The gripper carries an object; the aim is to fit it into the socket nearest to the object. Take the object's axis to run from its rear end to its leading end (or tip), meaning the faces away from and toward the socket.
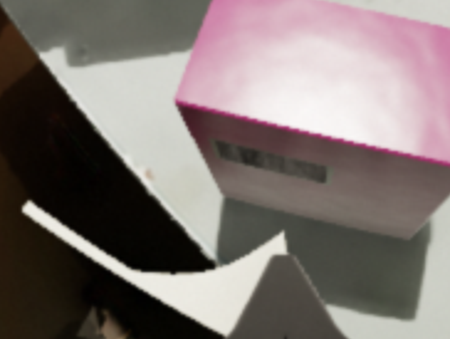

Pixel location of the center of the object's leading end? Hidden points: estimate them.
[283, 236]
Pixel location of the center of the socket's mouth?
[271, 162]
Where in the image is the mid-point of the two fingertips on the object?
[283, 276]
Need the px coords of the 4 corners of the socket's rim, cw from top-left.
[213, 139], [327, 166], [325, 183], [221, 158]
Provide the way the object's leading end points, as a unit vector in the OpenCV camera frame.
[0.43, -0.77, 0.46]
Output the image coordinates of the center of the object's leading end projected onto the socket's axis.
[253, 226]
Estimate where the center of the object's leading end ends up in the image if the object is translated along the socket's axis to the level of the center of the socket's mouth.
[300, 173]
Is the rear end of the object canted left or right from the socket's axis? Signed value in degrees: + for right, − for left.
-13
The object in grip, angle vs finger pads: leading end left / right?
Right
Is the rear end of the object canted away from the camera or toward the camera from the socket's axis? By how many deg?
Toward, 2 degrees
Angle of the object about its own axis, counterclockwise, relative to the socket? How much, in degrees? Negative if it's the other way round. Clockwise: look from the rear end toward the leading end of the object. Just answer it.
-2
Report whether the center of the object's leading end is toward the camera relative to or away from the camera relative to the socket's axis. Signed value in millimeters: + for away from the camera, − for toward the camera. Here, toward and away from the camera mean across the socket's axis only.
2
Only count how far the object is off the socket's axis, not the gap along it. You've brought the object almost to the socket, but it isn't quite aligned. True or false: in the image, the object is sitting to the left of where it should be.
False
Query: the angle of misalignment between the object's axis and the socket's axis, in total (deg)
13 degrees
